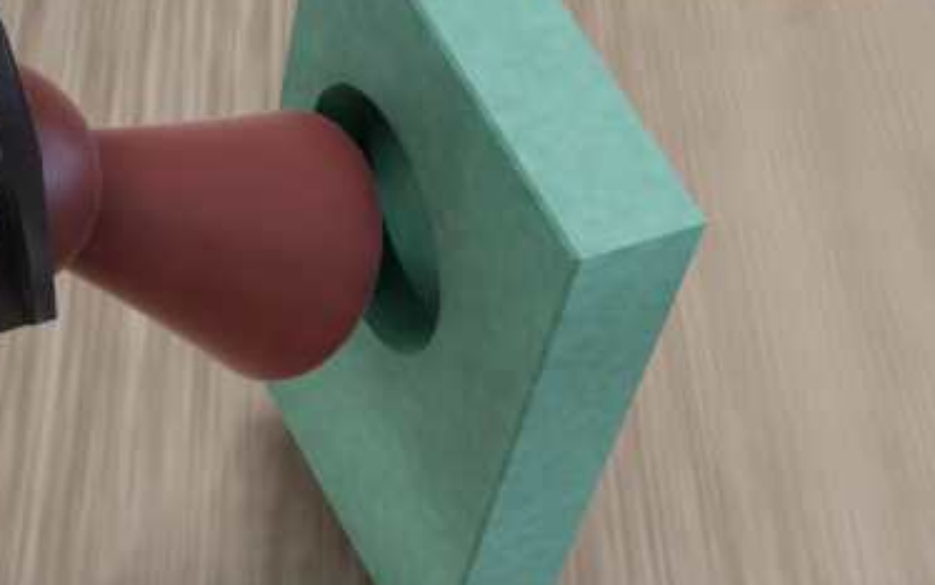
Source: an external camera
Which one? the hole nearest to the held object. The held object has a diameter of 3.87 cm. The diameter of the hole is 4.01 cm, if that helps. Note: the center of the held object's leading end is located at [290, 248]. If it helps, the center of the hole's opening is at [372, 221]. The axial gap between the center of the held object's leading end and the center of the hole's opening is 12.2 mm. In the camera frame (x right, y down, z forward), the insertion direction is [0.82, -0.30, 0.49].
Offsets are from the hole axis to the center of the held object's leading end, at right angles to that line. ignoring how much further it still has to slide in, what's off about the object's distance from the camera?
it's too far
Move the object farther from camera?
No
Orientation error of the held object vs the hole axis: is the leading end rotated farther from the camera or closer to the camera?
farther
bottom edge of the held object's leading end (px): [298, 380]
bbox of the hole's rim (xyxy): [309, 82, 440, 354]
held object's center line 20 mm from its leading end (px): [181, 228]
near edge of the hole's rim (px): [426, 205]
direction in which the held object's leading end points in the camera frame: [0.57, 0.06, 0.82]
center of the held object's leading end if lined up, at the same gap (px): [294, 242]
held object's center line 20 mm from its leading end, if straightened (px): [157, 285]
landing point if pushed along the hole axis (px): [367, 226]
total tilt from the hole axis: 32.0 degrees
